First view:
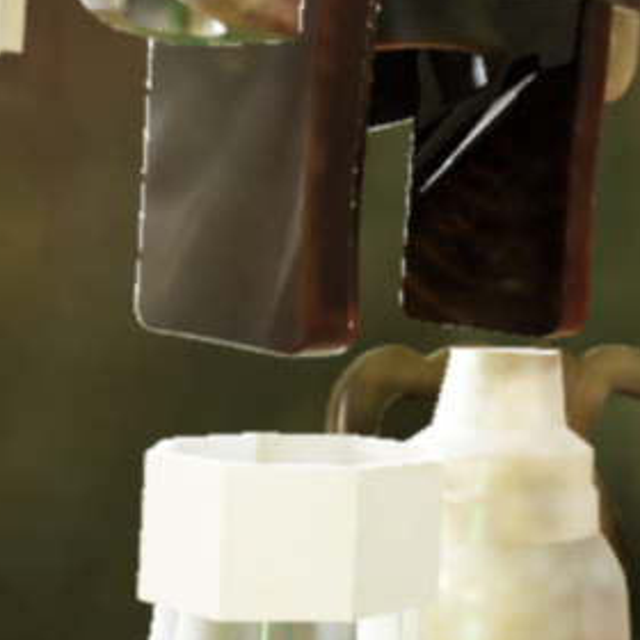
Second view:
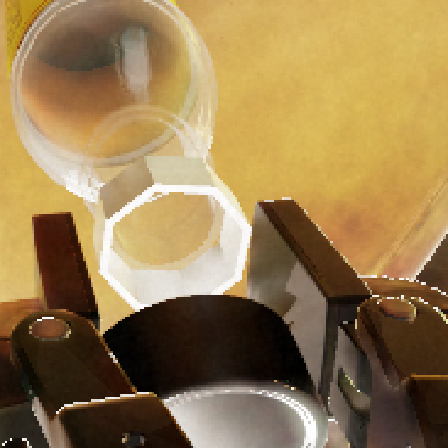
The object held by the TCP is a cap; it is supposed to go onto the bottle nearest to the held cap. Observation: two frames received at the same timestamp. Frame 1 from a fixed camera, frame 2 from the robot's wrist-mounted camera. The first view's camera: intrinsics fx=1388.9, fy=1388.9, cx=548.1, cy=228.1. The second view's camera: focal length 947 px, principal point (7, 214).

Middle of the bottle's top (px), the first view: (300, 449)
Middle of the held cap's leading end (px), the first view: (341, 99)
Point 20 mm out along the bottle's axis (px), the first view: (310, 248)
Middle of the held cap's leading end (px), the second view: (185, 365)
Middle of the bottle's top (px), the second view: (175, 250)
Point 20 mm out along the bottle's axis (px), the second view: (195, 306)
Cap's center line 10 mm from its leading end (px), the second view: (199, 416)
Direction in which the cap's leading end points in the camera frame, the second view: [-0.08, -0.66, 0.74]
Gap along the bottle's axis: 35.9 mm
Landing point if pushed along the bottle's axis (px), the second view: (151, 255)
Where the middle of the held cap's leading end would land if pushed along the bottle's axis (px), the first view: (324, 445)
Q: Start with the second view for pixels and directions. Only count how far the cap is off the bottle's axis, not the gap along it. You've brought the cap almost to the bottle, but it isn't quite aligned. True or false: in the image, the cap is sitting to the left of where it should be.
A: True
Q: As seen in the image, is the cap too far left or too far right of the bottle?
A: Too far left
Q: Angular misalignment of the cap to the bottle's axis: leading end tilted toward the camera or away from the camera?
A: Toward
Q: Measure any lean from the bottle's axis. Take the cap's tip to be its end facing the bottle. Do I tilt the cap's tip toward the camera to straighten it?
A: No.
